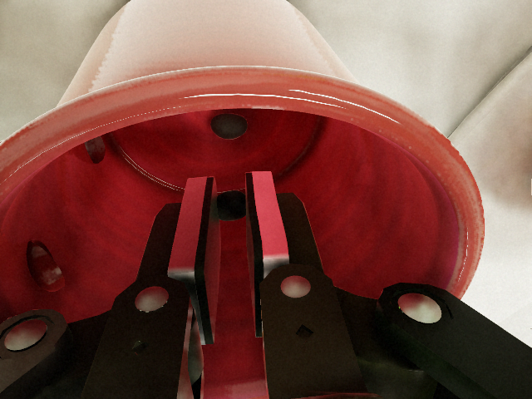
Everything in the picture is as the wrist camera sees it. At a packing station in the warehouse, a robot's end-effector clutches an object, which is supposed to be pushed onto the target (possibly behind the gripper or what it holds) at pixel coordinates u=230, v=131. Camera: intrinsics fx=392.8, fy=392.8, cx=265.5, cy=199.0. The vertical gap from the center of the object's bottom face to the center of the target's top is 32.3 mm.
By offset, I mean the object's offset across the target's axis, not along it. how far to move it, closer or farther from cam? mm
closer, 2.1 mm
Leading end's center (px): (231, 200)
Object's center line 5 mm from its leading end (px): (232, 213)
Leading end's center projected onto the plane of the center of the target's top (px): (223, 138)
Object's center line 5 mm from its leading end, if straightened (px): (232, 213)
